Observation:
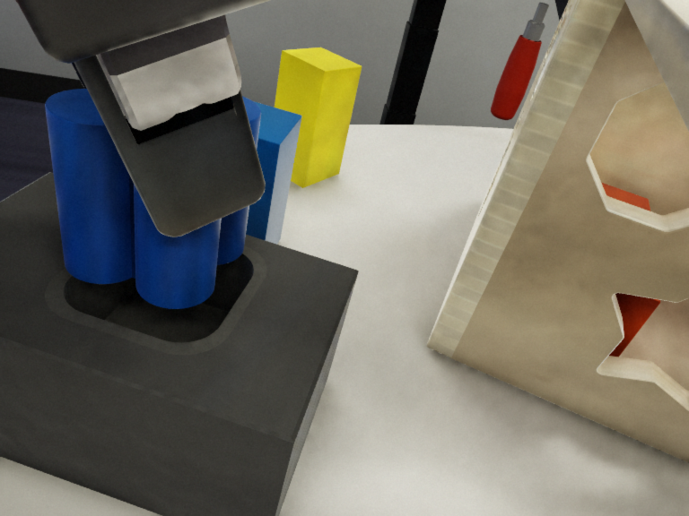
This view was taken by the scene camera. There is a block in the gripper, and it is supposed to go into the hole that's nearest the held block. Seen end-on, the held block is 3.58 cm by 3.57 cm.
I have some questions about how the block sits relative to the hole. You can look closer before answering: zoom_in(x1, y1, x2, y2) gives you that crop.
zoom_in(20, 70, 370, 420)
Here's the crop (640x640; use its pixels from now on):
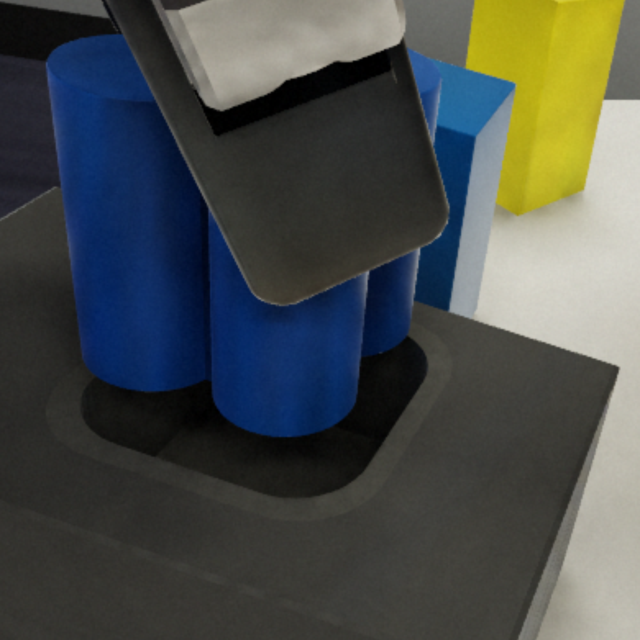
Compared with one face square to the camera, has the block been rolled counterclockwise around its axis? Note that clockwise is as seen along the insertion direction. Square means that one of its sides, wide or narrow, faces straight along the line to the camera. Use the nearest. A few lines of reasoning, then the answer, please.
Across its bottom, its midline runs from (139, 295) to (379, 375)
Square to the camera, that would run from (113, 333) to (389, 336)
So it's rolled about 29° clockwise
Answer: No
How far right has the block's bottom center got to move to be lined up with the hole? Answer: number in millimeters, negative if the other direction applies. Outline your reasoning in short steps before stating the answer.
Bottom at (258, 334), hole at (267, 379)
Gap along the axis ≈ 2.1 mm
Pushed straight in, it lands at (258, 346)
Its miss has a component of 9.5 px left
Scale that way ≈ 7.75 px/mm
Offset = 9.5 / 7.75 = 1.2 mm
Answer: +1.2
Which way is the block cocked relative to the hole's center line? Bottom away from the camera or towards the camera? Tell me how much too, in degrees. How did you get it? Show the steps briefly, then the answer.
If it were straight, the block would be seen about 52° from end-on
It's seen about 52° from end-on
Its back end leans 52 - 52 = 0°
Answer: 0°
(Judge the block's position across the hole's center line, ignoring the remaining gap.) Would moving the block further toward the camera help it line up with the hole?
Yes
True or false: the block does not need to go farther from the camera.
True
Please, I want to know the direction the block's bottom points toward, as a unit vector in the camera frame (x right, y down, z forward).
[-0.21, 0.79, 0.58]
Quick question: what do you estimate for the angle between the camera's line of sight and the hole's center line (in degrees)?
49
